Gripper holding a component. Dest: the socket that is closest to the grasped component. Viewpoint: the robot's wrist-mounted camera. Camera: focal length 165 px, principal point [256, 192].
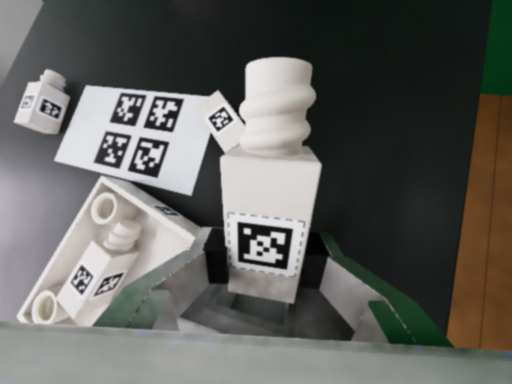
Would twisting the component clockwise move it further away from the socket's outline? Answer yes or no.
No
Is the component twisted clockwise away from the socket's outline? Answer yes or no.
No
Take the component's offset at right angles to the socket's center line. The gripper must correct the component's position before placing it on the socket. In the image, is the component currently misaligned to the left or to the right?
To the right
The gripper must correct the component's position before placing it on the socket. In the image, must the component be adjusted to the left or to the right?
To the left
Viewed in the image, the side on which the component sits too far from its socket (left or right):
Right
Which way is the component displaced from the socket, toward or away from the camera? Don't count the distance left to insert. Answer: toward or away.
away
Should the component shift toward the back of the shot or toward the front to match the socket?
Toward the front
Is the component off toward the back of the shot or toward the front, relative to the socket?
Toward the back
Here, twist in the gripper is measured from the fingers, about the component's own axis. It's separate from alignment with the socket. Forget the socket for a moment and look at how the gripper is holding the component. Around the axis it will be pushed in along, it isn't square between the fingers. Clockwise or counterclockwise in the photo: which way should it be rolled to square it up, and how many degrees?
counterclockwise, 8 degrees
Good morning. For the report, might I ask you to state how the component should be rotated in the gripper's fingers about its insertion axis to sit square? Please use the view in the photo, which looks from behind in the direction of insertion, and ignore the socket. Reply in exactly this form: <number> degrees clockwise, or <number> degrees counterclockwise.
8 degrees counterclockwise
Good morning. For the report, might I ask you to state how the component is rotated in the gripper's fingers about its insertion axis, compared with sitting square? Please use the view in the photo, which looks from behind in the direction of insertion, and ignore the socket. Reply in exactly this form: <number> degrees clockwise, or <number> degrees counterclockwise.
8 degrees clockwise
